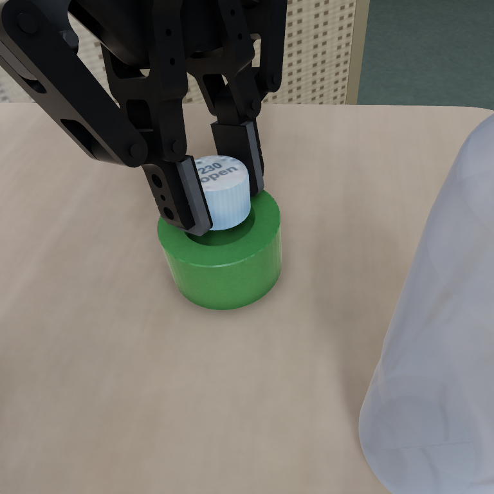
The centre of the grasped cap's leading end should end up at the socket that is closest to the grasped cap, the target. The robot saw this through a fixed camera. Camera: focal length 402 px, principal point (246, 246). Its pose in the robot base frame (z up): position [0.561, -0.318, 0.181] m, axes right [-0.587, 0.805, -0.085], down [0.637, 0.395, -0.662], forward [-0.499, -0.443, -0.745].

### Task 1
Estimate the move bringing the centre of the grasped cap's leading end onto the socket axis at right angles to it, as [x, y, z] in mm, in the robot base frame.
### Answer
[0.8, 0.4, 0.0]

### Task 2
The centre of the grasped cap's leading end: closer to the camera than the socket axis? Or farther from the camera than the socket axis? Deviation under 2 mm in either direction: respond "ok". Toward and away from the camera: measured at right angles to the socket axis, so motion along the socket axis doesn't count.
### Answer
ok

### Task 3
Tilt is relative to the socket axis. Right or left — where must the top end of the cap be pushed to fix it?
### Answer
It must be pushed to the left.

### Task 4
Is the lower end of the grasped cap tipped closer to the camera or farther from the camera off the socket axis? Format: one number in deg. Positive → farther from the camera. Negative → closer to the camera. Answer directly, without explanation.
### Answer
-5
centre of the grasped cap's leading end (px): (217, 209)
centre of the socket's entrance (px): (218, 218)
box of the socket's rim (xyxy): [181, 193, 255, 246]
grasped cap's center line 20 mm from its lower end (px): (214, 176)
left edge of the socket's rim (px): (181, 225)
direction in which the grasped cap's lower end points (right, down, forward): [0.02, 0.73, 0.68]
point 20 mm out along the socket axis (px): (212, 188)
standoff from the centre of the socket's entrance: 5.3 mm
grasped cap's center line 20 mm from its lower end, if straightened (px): (211, 178)
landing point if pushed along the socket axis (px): (218, 217)
